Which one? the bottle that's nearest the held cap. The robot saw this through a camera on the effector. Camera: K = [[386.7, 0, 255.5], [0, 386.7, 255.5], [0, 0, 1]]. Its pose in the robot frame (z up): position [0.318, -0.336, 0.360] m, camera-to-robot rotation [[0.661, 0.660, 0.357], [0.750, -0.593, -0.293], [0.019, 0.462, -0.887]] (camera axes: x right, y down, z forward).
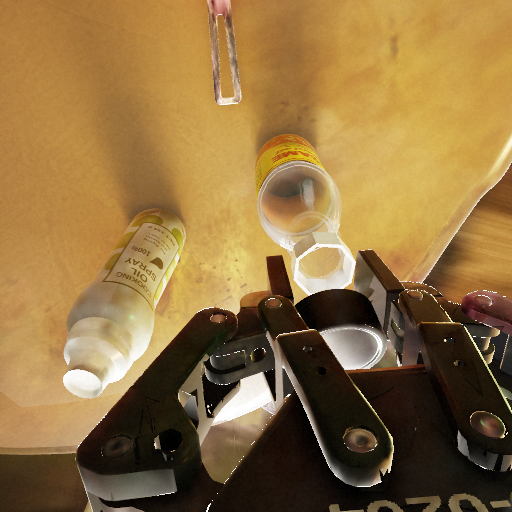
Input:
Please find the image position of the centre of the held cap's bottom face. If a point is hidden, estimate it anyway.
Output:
(328, 318)
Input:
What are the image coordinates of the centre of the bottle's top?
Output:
(324, 270)
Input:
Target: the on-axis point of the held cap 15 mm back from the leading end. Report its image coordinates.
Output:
(337, 350)
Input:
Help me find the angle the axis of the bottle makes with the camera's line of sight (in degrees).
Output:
32°
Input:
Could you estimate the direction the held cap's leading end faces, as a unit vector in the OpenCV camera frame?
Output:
[-0.08, -0.66, 0.74]
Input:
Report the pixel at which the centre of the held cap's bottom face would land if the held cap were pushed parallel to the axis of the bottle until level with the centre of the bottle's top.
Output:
(314, 272)
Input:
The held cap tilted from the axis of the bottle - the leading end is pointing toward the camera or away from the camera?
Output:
Toward
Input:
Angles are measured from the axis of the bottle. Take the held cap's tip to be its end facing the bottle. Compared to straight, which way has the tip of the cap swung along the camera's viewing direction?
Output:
Toward the camera
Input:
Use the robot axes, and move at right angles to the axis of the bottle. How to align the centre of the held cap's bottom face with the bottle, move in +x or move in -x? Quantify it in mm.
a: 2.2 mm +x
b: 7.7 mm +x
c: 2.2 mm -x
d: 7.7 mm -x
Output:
a
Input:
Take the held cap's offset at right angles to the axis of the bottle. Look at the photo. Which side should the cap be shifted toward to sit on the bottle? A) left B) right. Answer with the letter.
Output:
B
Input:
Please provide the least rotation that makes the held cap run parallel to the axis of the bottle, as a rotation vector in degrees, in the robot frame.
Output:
[-7, -13, 0]
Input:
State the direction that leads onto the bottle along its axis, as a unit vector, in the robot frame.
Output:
[0.00, 0.00, -1.00]
